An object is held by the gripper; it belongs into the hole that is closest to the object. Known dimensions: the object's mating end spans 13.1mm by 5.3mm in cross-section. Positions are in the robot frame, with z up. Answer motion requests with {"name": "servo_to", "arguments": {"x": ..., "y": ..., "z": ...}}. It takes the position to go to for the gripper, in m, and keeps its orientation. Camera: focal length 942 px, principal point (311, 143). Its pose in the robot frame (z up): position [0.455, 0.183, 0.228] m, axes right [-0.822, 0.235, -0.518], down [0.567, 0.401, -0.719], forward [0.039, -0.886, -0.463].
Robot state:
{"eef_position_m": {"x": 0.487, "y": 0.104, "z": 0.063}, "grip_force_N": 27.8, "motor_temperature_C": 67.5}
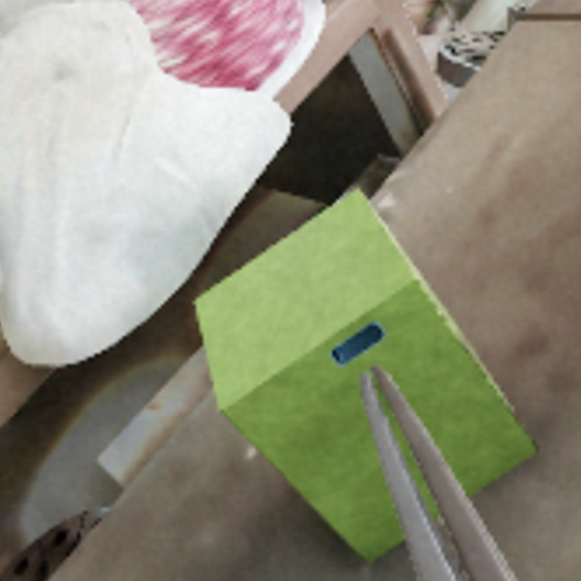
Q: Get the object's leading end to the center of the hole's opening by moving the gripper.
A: {"name": "servo_to", "arguments": {"x": 0.486, "y": 0.095, "z": 0.065}}
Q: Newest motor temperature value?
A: 67.5 C
